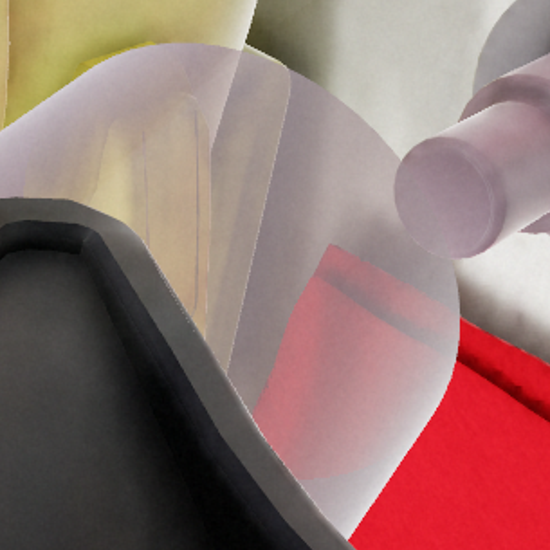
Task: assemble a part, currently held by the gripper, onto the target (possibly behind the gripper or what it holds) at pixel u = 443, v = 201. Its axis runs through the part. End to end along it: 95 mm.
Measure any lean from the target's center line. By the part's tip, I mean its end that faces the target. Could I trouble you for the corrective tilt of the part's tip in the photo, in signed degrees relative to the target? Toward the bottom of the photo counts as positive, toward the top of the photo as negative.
+12°

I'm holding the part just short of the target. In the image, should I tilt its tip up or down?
Down

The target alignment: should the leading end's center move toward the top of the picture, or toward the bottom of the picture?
Down

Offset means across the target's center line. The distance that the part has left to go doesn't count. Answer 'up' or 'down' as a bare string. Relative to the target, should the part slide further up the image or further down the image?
down

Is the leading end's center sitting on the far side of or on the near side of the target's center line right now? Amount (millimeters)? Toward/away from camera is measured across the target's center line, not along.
Near side, 4 mm

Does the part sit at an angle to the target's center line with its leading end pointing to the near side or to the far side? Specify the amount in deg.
Far side, 5°

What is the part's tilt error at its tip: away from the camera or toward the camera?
The tip is off by 5° away from the camera.
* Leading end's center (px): (225, 278)
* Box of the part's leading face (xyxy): [23, 42, 458, 478]
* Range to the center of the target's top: 17.8 cm
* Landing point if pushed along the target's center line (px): (450, 160)
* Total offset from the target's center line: 6 mm
